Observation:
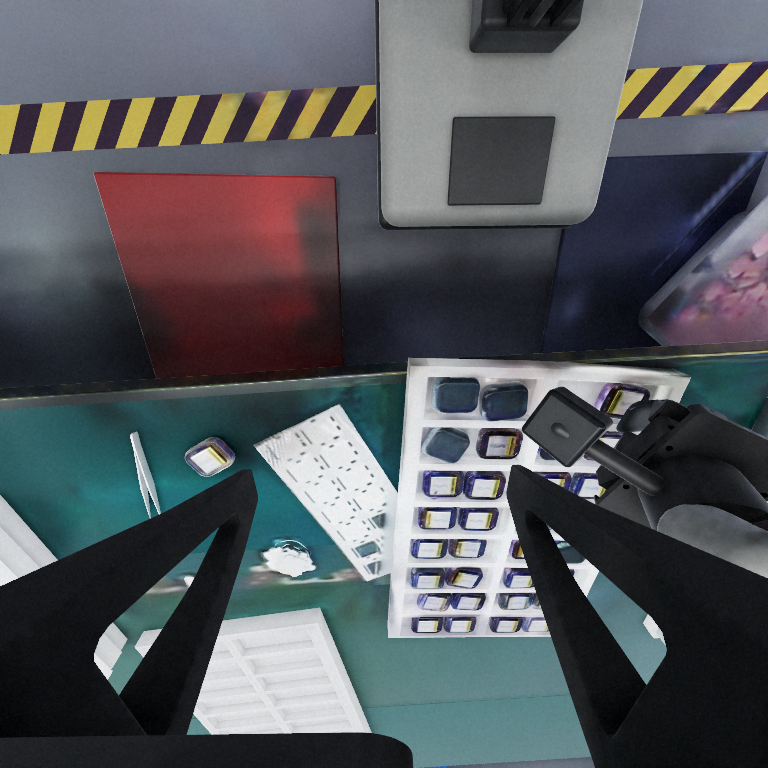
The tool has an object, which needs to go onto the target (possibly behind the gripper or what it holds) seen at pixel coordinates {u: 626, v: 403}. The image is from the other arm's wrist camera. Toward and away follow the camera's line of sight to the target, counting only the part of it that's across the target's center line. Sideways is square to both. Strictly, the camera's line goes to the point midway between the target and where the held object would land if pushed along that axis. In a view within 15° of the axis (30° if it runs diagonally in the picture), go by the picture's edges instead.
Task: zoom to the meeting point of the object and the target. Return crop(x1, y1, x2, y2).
crop(580, 340, 700, 460)
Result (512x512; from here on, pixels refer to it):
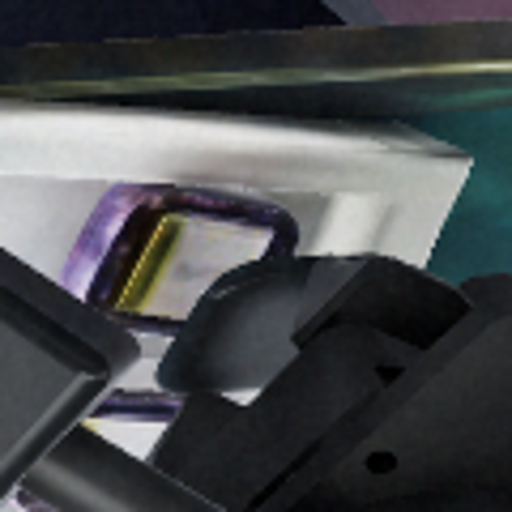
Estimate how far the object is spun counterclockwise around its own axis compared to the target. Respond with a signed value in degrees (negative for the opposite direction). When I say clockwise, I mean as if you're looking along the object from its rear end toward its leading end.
7.6
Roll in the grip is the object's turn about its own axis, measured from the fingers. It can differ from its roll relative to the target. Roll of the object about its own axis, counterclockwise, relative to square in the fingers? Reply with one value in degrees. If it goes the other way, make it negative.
15.9
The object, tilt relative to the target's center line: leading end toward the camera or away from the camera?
Toward
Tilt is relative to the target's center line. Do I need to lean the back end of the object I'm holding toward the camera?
Yes.
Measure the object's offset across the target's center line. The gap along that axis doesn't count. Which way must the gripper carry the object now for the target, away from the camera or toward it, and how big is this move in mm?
Away from the camera, 3.3 mm.
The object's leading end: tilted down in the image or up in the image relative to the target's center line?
Up
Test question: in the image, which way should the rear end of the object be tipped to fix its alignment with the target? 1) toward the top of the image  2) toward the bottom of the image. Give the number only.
1
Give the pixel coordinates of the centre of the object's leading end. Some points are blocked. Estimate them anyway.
(270, 324)
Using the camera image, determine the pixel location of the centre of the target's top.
(196, 271)
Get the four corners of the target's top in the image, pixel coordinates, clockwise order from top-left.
(166, 213), (280, 230), (225, 328), (114, 311)
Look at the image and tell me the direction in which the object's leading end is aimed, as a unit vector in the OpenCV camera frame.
[-0.14, -0.57, 0.81]
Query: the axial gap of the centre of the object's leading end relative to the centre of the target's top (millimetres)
26.8 mm
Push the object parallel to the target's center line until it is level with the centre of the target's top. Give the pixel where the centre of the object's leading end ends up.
(185, 266)
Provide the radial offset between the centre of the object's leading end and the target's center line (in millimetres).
3.4 mm
